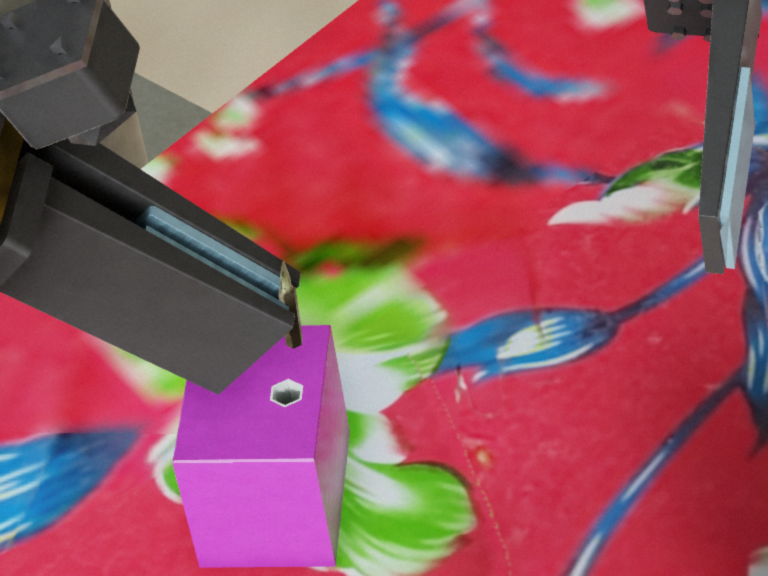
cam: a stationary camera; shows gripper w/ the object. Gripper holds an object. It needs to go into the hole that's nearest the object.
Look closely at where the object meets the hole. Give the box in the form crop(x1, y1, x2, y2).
crop(200, 220, 390, 410)
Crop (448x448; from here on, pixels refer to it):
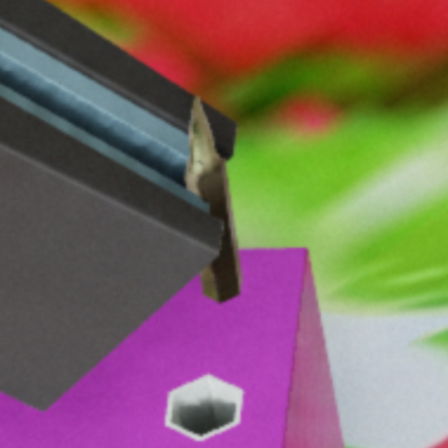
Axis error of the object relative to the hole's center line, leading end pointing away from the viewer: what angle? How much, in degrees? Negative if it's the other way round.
0
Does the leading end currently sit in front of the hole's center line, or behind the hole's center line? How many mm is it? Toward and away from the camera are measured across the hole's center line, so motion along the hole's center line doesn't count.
in front, 0.9 mm
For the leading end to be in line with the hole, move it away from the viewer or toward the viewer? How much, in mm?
away, 0.9 mm
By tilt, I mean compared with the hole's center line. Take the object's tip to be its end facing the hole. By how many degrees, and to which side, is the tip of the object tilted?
2° to the left
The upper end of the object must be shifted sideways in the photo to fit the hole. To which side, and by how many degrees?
Left, 2°
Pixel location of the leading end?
(223, 288)
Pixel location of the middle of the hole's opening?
(204, 407)
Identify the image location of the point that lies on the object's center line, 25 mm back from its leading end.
(195, 105)
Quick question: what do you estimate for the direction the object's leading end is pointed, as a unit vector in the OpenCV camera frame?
[0.08, 0.70, 0.71]
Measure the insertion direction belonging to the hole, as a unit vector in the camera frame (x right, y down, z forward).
[0.11, 0.69, 0.72]
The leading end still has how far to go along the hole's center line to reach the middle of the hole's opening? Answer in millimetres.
17.3 mm
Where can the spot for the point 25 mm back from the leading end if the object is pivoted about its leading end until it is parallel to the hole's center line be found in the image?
(187, 108)
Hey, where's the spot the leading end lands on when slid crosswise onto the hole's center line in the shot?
(179, 289)
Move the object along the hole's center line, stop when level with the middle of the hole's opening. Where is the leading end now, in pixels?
(246, 406)
